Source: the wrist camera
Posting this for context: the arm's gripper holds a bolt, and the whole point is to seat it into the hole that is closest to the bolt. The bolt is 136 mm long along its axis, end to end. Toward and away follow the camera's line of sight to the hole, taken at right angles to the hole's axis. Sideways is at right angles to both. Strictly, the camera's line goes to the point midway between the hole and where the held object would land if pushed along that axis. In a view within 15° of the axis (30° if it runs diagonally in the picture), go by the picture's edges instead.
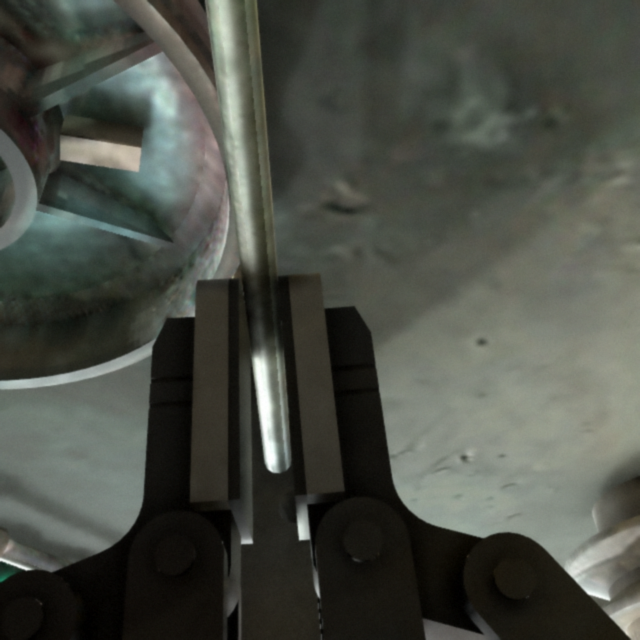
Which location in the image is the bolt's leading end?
[278, 461]

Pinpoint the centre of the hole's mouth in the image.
[295, 505]

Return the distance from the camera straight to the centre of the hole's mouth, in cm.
18.8 cm

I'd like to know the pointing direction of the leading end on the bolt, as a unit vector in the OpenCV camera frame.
[0.01, 0.64, 0.77]

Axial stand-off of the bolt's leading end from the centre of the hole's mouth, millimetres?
20 mm

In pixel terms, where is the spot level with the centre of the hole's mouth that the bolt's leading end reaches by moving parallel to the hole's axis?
[295, 499]

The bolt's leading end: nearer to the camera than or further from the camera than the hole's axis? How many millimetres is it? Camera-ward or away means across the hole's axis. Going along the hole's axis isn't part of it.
further, 2 mm

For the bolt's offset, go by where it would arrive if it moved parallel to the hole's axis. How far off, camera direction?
2 mm too far from the camera.

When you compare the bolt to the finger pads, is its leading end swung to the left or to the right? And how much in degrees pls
0°

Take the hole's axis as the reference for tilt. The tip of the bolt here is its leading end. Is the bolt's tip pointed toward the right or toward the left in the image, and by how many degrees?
Toward the left, 9°

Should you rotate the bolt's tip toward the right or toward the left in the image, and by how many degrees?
Toward the right, 9°

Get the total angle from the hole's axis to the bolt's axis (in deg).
9°
